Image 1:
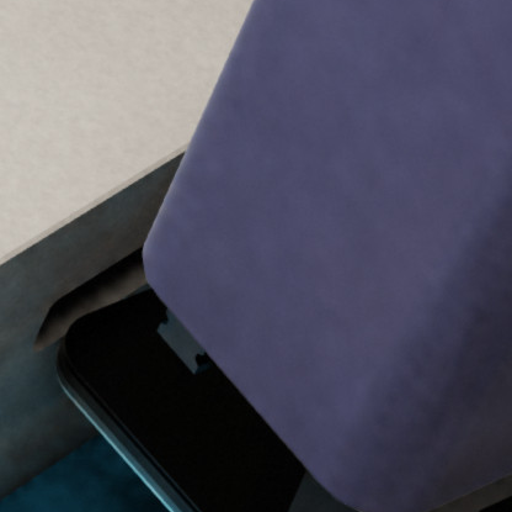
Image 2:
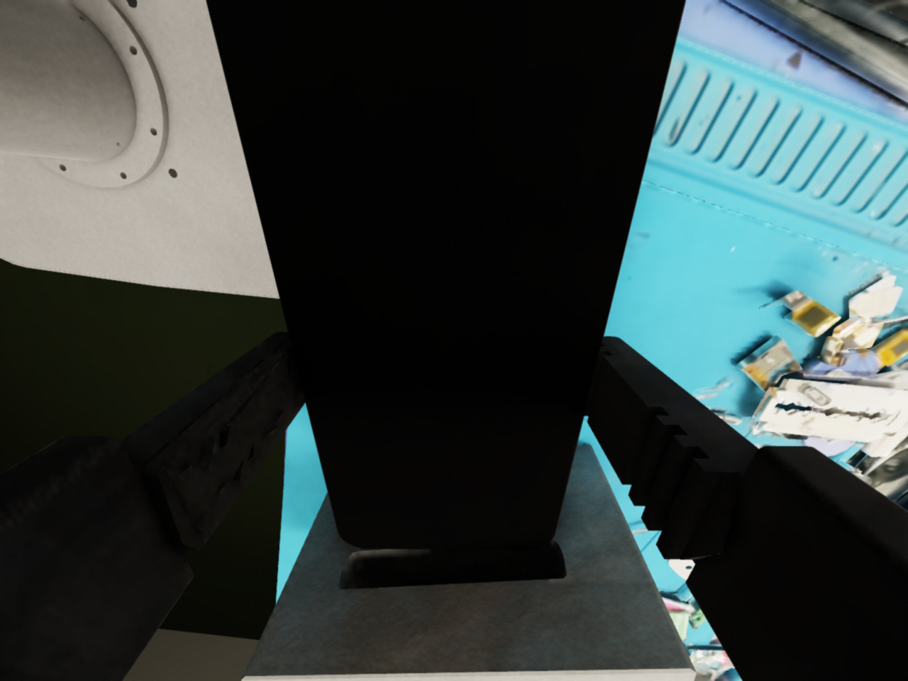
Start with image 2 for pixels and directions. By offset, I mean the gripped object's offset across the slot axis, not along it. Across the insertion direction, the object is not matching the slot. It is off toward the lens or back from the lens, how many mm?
Back from the lens, 3.5 mm.
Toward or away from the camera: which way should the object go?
Toward the camera
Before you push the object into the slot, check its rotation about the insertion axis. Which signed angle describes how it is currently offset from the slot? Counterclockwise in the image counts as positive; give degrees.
+2°
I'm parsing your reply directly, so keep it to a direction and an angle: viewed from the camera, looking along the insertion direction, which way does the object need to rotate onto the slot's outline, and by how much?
clockwise 2°
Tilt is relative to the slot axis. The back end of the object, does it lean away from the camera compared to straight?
No
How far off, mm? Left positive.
-1.3 mm
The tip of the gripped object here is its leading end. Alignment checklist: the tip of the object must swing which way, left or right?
right
